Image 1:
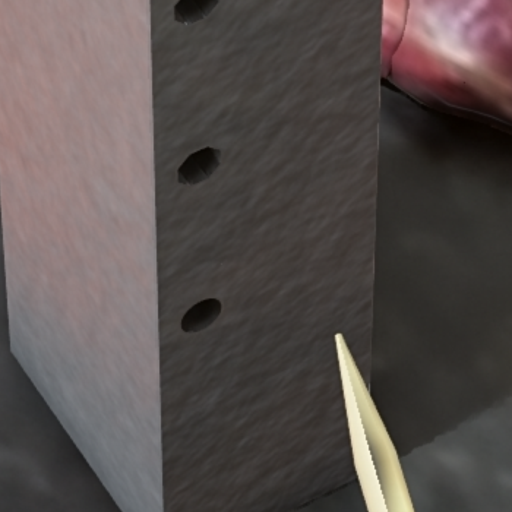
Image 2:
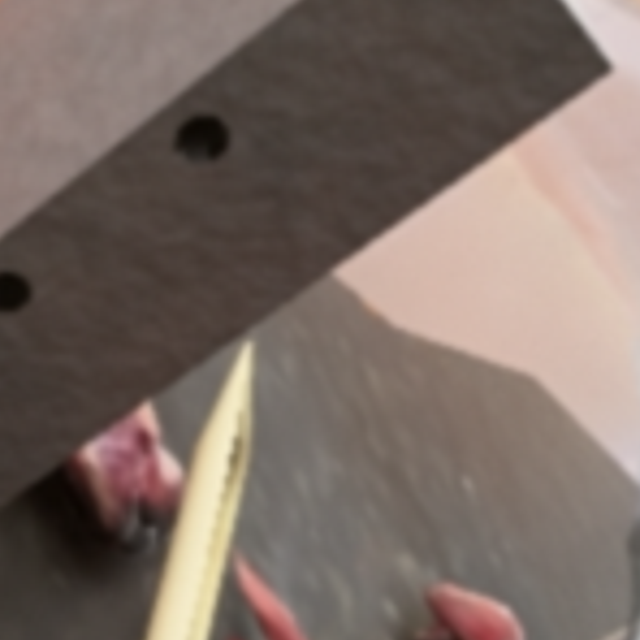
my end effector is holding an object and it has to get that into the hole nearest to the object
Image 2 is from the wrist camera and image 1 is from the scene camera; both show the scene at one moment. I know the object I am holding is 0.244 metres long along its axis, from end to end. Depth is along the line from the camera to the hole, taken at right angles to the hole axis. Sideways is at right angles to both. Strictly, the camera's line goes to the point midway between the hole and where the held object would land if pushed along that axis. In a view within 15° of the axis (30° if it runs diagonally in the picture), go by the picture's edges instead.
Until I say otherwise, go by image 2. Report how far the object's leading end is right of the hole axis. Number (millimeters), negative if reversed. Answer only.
-0.9
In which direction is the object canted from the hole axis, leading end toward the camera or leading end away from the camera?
away
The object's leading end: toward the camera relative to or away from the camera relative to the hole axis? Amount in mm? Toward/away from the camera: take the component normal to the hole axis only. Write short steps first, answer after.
Image 2: leading end at (248,344), hole at (202,139)
Image 1: leading end at (338,335), hole at (199,166)
Let g be the gap along the axis, d the offset away from image 2's camera, and s the offset to the right in image 2
s ≈ -0.9 mm
In image 2 it looks 19.6 mm out along the axis: 0.6 g + 0.8 d = 19.6
In image 1 it looks 25.3 mm out along the axis: 0.83 g + 0.42 d - 0.37 s = 25.3
Solving: g = 28.5 mm, d = 3.1 mm
Answer: 3.1 mm away
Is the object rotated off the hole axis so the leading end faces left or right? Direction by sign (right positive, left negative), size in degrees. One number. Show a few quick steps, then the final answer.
Leading end at (248,344)
30 mm back along its center line: (193,569)
If it were straight, that would be at (313,583)
The difference has a component of 110.9 px left
At about 11.88 px/mm, that's 110.9 / 11.88 = 9.3 mm
Its back end leans asin(9.3 / 30) = 18° that way, so its leading end points right
Answer: 18
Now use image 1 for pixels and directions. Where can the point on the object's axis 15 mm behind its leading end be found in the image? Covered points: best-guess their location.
(373,450)
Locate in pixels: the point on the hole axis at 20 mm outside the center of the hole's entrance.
(284,279)
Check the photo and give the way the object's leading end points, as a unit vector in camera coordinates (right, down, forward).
[-0.27, -0.86, 0.44]
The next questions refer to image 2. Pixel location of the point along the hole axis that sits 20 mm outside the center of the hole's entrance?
(235,261)
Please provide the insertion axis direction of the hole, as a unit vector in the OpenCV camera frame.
[-0.16, -0.75, 0.64]
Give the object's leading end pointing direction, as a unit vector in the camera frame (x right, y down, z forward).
[0.17, -0.71, 0.68]
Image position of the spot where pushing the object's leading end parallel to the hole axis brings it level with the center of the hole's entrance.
(199,162)
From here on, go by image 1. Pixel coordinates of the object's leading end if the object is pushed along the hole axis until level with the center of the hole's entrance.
(214,170)
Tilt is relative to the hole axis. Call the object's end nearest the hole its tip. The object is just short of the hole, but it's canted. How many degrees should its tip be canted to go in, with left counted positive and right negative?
+19°
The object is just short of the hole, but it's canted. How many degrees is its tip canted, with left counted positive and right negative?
-19°
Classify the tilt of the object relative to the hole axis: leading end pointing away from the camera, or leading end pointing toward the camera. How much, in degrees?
7° toward
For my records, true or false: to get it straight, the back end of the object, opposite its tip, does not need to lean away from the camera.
True
